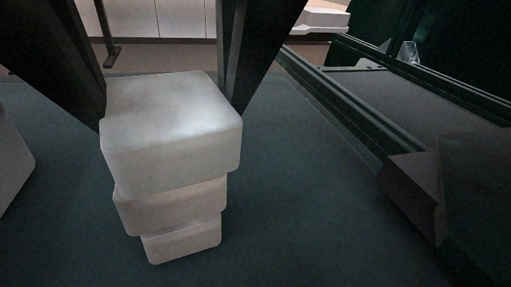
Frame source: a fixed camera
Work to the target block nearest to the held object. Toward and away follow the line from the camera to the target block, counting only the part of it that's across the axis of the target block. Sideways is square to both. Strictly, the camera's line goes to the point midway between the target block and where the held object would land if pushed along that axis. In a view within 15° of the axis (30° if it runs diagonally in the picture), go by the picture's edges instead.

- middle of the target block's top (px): (170, 155)
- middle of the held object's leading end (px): (173, 147)
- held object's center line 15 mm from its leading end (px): (168, 115)
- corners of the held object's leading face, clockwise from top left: (112, 127), (206, 110), (242, 169), (122, 205)
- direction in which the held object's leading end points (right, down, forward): [-0.10, 0.74, 0.66]
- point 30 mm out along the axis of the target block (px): (159, 88)
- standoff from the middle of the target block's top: 7.9 mm
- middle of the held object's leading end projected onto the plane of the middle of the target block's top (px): (176, 162)
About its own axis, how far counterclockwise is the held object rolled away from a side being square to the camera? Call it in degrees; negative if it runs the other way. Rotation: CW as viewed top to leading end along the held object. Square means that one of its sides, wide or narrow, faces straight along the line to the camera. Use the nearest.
7.2
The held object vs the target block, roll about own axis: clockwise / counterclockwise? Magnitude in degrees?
5.9° counterclockwise
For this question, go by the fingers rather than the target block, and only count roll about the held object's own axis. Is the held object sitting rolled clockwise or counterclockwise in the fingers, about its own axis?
counterclockwise
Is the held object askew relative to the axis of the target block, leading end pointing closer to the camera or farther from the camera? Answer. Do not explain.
farther
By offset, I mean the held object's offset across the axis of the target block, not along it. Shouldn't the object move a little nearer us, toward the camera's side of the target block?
No
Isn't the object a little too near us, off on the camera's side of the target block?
Yes
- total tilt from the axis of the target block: 5.9°
